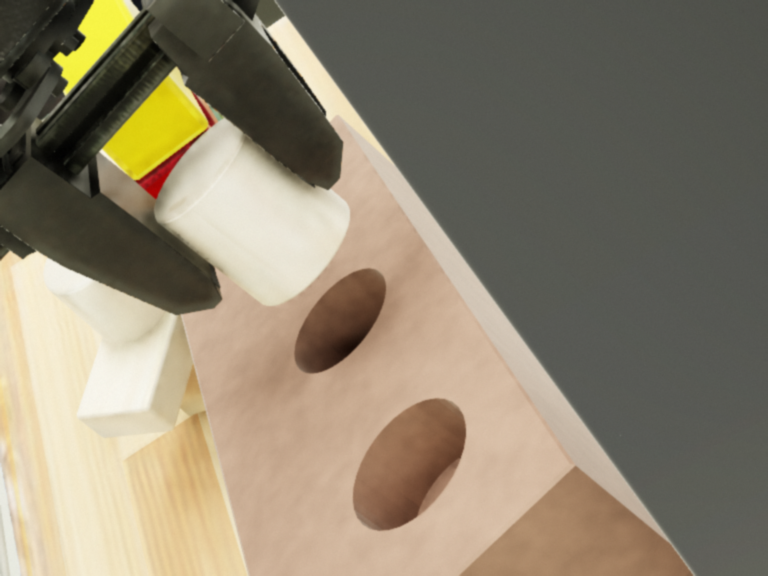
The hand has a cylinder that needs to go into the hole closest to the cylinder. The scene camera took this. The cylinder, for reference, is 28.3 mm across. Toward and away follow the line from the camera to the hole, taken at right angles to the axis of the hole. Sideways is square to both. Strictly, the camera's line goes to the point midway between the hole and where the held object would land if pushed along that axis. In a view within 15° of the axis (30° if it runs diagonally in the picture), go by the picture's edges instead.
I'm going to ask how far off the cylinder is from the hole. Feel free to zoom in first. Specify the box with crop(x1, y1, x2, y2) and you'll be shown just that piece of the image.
crop(140, 0, 590, 450)
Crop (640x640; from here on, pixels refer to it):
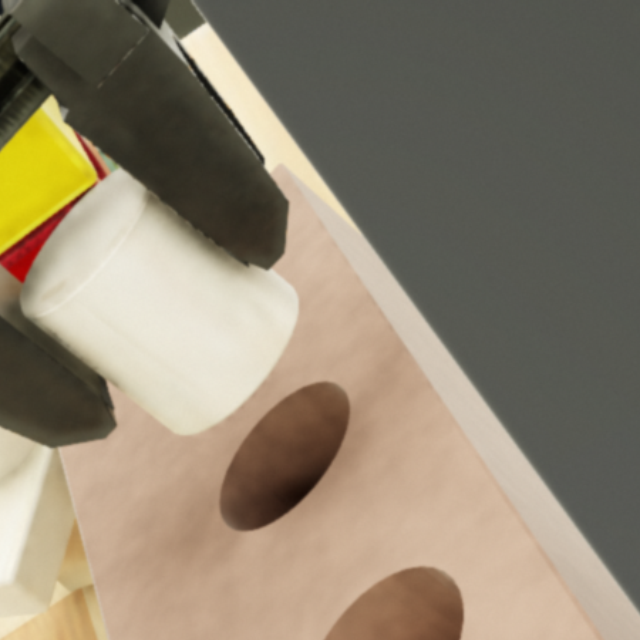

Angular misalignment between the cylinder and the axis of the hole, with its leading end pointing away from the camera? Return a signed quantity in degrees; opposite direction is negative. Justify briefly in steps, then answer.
If it were straight, the cylinder would be seen about 65° from end-on
It's seen about 67° from end-on
Its back end leans 67 - 65 = 2° away from the camera, so its leading end points toward the camera
=> -2

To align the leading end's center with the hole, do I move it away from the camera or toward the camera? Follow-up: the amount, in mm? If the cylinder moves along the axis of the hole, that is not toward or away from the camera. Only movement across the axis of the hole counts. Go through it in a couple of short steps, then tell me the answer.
Leading end at (233, 359), hole at (283, 455)
Gap along the axis ≈ 24.0 mm
Pushed straight in, it lands at (340, 447)
Its miss has a component of 39.5 px toward the camera
Scale that way ≈ 3.0 px/mm
Offset = 39.5 / 3.0 = 13.2 mm
=> Away, 13.2 mm

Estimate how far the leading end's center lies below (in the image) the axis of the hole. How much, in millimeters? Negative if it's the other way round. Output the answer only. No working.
-6.7
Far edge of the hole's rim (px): (252, 429)
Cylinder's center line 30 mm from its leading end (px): (85, 238)
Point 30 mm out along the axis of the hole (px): (150, 349)
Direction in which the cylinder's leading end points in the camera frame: [0.69, 0.57, 0.45]
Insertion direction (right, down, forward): [0.67, 0.56, 0.48]
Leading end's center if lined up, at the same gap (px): (178, 371)
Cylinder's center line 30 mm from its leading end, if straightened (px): (87, 239)
